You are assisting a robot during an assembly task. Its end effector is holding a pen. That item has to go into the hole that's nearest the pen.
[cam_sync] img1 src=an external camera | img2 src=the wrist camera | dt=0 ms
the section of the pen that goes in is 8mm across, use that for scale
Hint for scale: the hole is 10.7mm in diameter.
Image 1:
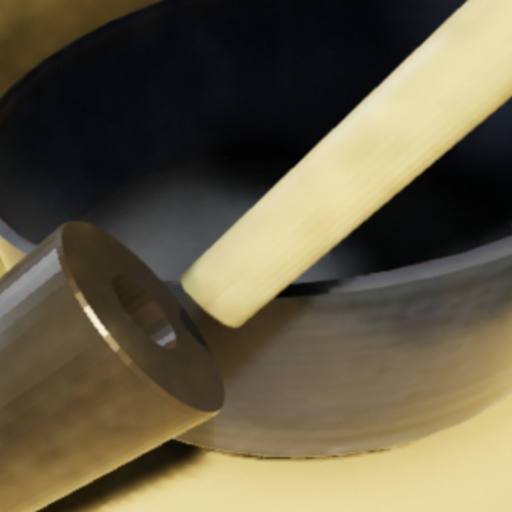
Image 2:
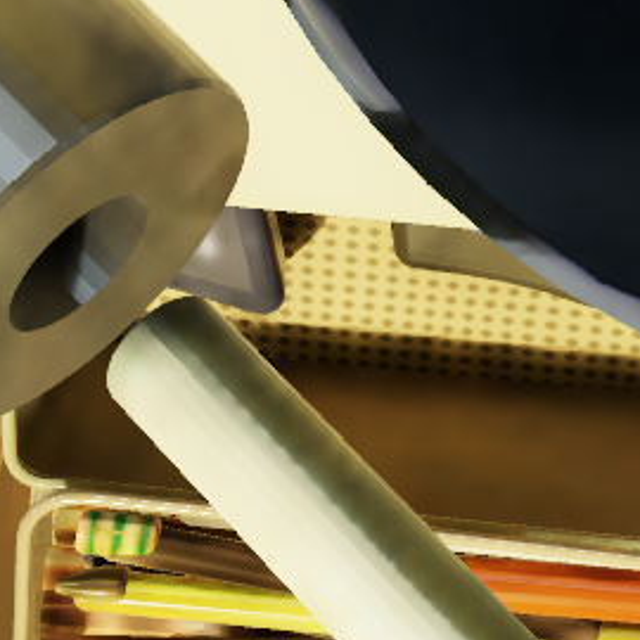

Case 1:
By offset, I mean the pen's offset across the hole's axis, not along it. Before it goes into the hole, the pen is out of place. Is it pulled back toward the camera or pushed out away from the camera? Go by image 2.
Pushed out
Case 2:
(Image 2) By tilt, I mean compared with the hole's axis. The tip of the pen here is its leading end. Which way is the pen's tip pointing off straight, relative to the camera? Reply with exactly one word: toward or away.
away
